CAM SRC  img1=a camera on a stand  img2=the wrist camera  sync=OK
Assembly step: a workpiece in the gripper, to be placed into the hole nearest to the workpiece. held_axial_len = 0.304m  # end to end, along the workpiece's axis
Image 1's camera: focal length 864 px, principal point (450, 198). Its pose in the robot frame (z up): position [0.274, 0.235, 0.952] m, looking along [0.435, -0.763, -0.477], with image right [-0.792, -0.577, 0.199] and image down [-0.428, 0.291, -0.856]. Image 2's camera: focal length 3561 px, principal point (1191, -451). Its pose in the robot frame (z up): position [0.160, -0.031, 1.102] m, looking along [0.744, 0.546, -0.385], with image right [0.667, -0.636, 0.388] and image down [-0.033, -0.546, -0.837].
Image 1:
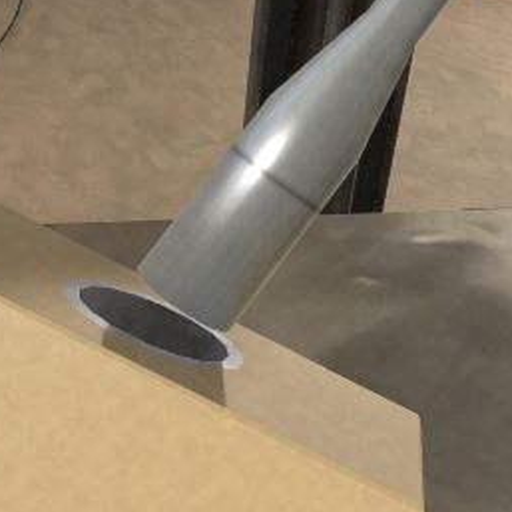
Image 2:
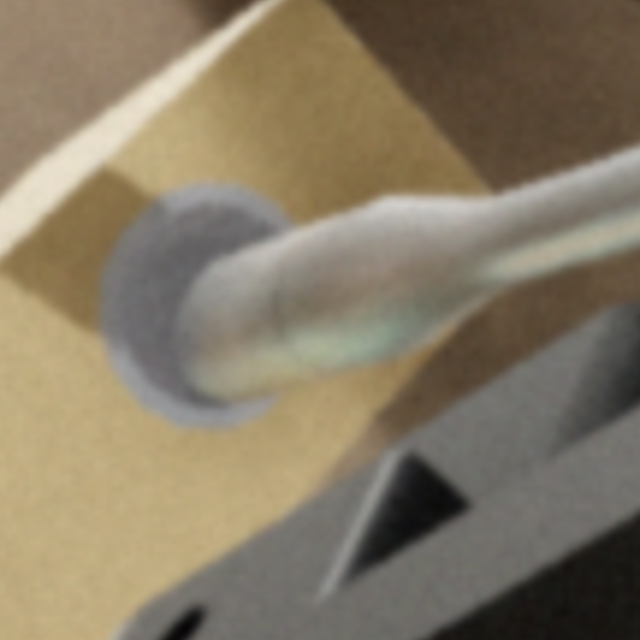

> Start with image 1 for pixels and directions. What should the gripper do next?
Tilt the workpiece's rear end 8° to the left and 3° nearer to the camera, pivoting on its leading end. Move the workpiece 1.8 mm to the left and 3.0 mm nearer to the camera. Then guide it straight in.
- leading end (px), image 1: (183, 301)
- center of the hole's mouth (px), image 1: (156, 323)
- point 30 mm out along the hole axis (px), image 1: (259, 125)
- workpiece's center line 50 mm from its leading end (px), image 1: (392, 10)
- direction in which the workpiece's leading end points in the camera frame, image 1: [-0.57, 0.82, -0.07]
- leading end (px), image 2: (243, 326)
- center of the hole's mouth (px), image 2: (212, 303)
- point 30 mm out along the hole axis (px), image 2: (375, 201)
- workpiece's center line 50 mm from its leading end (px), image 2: (514, 230)
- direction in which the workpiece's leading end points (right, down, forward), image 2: [-0.65, 0.32, 0.70]
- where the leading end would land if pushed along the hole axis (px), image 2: (225, 337)
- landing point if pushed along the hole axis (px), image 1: (171, 323)
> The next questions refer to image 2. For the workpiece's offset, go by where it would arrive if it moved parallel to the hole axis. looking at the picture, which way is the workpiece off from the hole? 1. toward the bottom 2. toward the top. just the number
1
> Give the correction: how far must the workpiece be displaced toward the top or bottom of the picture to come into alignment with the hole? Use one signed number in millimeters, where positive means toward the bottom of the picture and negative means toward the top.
-3.4 mm
